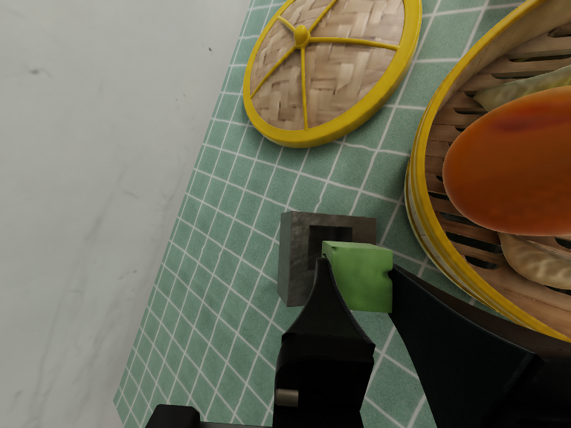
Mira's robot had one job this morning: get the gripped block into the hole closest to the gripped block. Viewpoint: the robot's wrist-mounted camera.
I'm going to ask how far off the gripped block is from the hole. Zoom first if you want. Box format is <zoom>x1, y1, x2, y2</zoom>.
<zoom>270, 210, 400, 340</zoom>
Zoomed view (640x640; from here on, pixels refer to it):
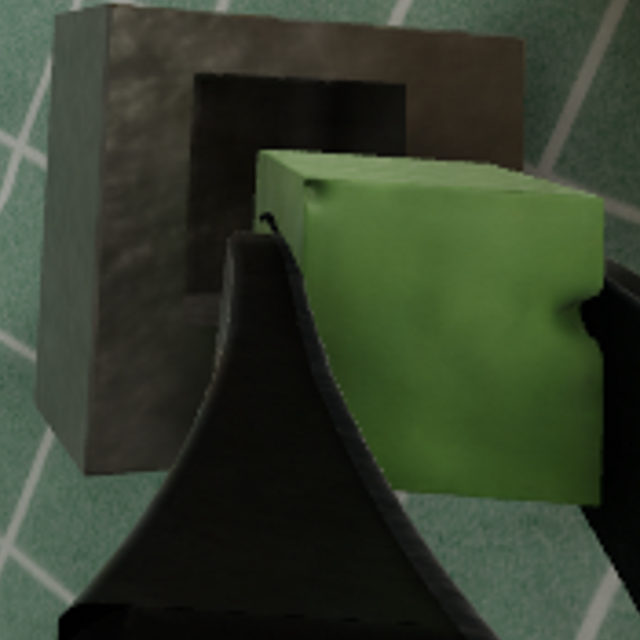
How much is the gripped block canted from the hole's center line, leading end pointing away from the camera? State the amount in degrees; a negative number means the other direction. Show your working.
If it were straight, the gripped block would be seen about 37° from end-on
It's seen about 21° from end-on
Its back end leans 37 - 21 = 16° toward the camera, so its leading end points away from the camera
Final answer: 16
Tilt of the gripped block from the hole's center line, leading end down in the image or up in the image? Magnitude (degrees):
up, 6°
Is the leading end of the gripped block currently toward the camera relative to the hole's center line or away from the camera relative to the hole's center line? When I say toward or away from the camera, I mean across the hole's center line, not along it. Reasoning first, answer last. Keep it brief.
Leading end at (368, 274), hole at (301, 199)
Gap along the axis ≈ 8.2 mm
Pushed straight in, it lands at (336, 262)
Its miss has a component of 50.0 px away from the camera
Scale that way ≈ 5.71 px/mm
Offset = 50.0 / 5.71 = 8.8 mm
Final answer: away
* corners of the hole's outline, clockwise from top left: (193, 71), (409, 83), (403, 321), (182, 328)
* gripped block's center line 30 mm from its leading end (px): (453, 338)
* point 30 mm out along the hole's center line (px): (433, 235)
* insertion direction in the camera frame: [-0.29, 0.05, 0.96]
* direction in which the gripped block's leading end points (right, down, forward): [0.01, 0.05, 1.00]
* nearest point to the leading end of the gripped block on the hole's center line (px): (331, 208)
